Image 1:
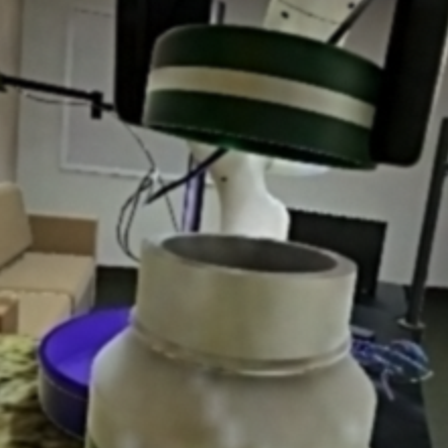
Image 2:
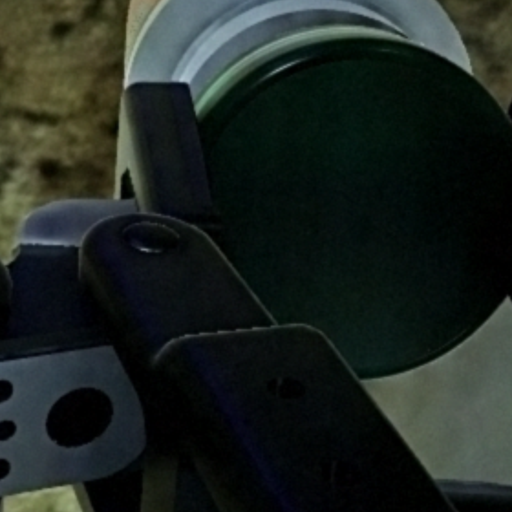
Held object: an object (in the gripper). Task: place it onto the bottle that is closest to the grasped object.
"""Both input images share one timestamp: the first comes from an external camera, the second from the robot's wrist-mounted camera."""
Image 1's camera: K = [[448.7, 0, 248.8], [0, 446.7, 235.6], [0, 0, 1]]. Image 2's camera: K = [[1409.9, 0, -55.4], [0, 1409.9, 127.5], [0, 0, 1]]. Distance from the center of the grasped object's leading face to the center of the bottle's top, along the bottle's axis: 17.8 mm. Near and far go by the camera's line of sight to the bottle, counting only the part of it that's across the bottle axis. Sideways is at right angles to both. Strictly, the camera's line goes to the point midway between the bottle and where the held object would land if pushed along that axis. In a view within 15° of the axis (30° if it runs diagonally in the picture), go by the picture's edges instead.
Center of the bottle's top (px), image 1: (249, 250)
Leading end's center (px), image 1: (259, 149)
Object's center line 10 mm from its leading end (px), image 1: (270, 90)
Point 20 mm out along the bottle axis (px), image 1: (263, 136)
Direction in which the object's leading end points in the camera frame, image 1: [-0.19, 0.97, 0.13]
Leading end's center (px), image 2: (330, 188)
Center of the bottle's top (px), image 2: (315, 150)
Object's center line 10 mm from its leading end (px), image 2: (347, 208)
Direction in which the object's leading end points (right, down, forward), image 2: [0.07, -0.19, 0.98]
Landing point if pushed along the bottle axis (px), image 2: (312, 152)
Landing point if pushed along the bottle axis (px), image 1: (247, 250)
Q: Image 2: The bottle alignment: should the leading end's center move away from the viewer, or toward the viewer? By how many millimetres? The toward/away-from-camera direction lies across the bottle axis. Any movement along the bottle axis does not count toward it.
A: 0.1 mm toward
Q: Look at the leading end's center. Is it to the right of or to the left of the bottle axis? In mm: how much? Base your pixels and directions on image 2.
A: 0.4 mm left
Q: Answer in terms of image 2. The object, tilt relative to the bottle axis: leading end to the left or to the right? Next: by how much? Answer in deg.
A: 4.2° left
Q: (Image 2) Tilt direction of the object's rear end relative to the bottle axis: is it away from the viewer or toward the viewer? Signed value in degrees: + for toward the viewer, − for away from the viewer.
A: 0.3
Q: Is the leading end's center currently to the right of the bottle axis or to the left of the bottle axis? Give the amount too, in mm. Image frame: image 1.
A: 0.4 mm left
